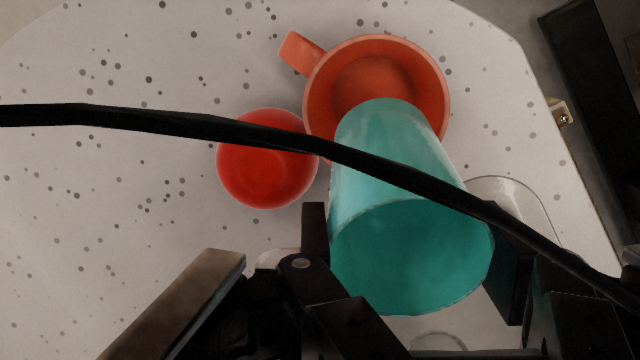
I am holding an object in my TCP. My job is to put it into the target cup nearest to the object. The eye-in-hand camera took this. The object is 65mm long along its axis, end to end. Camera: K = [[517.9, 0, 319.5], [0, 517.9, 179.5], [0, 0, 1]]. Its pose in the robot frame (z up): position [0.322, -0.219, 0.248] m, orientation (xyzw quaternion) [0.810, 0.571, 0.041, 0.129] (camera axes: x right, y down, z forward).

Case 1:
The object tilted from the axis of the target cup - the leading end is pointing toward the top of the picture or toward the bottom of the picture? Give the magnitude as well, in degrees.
up, 22.4 degrees
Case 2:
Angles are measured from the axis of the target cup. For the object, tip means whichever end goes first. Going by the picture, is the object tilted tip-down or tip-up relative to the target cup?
tip-up
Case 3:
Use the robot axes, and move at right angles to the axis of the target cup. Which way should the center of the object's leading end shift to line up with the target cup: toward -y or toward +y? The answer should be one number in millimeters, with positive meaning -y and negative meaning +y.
-1
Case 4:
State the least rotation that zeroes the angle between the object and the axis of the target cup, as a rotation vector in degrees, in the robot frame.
[-3, -23, 0]
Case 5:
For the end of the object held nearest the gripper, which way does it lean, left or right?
right
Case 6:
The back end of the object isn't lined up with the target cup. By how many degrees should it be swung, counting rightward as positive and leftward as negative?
-5.3°
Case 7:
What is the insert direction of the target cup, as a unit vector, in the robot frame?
[0.00, 0.00, -1.00]
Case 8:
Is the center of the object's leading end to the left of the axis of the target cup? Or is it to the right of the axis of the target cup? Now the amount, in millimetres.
right, 3 mm
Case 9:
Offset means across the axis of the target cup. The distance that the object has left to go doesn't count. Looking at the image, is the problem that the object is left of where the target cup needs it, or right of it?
It's right of it.
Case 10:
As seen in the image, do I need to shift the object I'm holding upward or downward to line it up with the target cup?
upward
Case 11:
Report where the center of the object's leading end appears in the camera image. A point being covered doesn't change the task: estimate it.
x=382, y=139
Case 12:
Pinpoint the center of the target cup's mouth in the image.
x=375, y=110
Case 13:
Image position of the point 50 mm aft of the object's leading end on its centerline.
x=400, y=226
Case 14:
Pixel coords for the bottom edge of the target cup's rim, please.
x=373, y=176
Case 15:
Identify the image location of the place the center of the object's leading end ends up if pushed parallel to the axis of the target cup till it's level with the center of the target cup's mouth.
x=381, y=135
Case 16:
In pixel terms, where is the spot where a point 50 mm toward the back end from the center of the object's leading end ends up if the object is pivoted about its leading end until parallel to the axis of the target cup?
x=387, y=169
